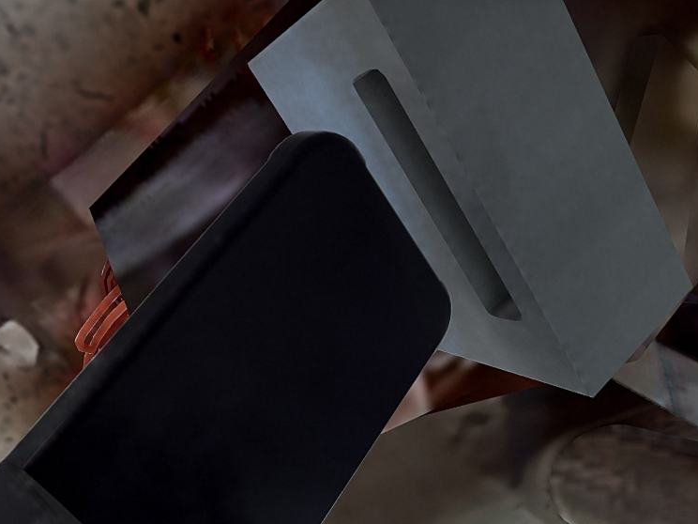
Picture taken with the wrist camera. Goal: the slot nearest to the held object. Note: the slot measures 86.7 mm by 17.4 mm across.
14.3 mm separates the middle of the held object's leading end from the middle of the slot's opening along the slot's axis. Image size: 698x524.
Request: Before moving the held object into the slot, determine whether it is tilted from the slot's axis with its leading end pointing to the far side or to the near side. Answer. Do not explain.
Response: Far side
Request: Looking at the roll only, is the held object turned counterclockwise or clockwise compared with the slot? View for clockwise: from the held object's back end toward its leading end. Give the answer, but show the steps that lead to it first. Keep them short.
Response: Across its leading end, its midline runs from (336, 130) to (442, 294)
Matched to the slot, that would run from (316, 133) to (464, 297)
So it's rolled about 16° clockwise
Answer: Clockwise
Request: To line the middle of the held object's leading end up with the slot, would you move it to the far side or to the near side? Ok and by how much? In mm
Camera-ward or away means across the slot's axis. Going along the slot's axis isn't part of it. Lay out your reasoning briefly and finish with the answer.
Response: Leading end at (395, 221), slot at (440, 205)
Gap along the axis ≈ 14.3 mm
Pushed straight in, it lands at (430, 193)
Its miss has a component of 0.6 px to the far side
Scale that way ≈ 1.66 px/mm
Offset = 0.6 / 1.66 = 0.4 mm
Answer: 0.4 mm to the near side
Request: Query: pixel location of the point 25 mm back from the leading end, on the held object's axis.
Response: (345, 288)
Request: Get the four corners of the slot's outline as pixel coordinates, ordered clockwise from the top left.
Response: (349, 79), (378, 65), (526, 323), (489, 315)
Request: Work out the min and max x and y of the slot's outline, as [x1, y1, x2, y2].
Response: [349, 65, 526, 323]
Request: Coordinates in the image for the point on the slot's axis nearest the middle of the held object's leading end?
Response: (406, 233)
